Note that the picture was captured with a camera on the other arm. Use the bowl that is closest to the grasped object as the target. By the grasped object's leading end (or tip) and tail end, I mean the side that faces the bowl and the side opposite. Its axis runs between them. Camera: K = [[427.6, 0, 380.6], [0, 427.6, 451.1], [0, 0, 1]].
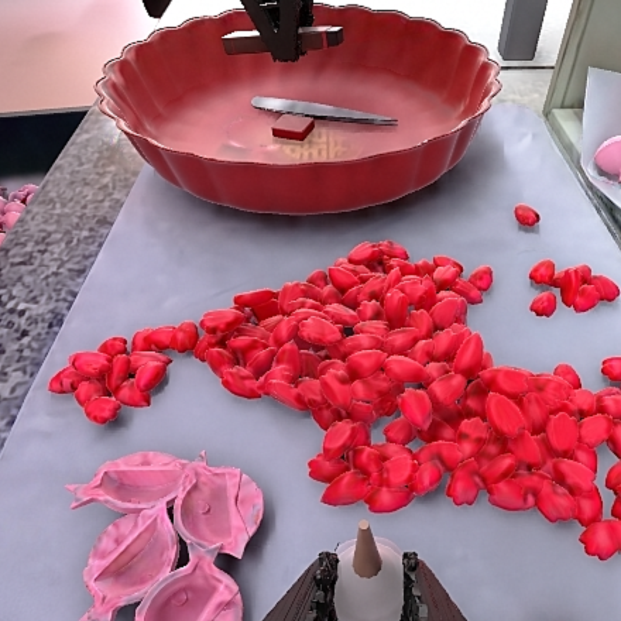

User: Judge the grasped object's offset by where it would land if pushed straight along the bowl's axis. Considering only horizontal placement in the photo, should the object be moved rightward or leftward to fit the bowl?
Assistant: It should be moved rightward.

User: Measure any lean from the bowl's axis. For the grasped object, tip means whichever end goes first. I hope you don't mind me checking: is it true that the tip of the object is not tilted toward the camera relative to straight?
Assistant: No

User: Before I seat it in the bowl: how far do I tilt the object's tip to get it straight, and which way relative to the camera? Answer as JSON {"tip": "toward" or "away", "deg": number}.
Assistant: {"tip": "away", "deg": 8}

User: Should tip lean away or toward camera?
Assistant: away

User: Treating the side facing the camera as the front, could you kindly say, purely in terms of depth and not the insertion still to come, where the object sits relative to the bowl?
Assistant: Behind it

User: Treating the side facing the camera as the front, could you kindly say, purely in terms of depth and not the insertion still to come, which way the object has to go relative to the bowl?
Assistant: Toward the front

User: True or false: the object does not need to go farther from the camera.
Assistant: True

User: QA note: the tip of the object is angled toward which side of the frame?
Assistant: Right

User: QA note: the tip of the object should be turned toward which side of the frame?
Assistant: Left
